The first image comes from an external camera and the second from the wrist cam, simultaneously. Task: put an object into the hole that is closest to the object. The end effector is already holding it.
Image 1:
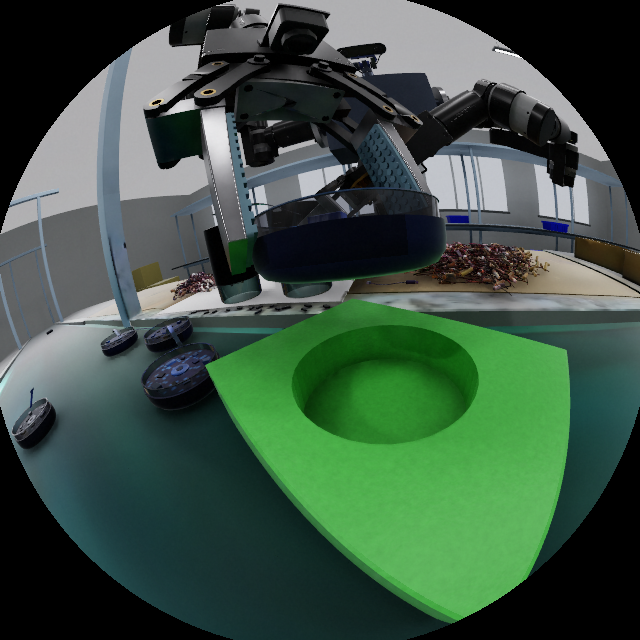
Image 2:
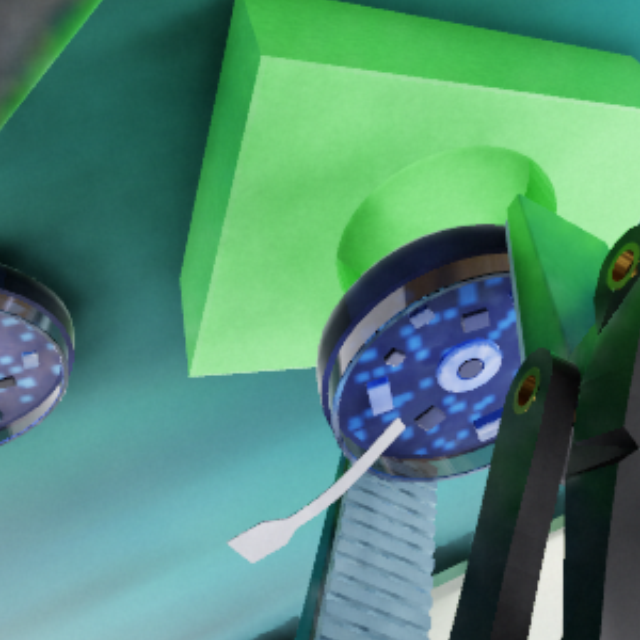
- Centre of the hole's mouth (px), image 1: [385, 365]
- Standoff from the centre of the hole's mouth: 33.0 mm
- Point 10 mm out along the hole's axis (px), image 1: [384, 341]

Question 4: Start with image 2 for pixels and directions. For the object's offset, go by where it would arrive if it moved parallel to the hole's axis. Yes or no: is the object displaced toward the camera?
Yes

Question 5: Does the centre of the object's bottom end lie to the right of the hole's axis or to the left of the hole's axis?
Left

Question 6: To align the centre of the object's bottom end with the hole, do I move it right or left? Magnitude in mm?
9.8 mm right
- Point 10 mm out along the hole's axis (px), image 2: [464, 265]

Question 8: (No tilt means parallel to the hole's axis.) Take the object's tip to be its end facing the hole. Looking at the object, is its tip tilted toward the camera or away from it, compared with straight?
away

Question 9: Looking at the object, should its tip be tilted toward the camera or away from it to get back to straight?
toward
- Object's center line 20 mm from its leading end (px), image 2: [477, 384]
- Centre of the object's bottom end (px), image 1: [351, 268]
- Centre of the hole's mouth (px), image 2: [452, 241]
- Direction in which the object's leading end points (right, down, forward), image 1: [0.14, 0.94, 0.30]
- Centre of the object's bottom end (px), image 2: [449, 321]
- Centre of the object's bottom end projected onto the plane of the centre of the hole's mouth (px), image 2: [408, 232]
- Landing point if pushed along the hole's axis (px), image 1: [360, 349]

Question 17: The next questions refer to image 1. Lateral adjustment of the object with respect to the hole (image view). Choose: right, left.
Right

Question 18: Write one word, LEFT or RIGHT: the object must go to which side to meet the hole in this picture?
RIGHT

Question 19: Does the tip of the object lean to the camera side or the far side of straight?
It leans to the camera side, by 5.1°.

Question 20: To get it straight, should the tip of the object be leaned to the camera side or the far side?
Lean it 5.1° to the far side.
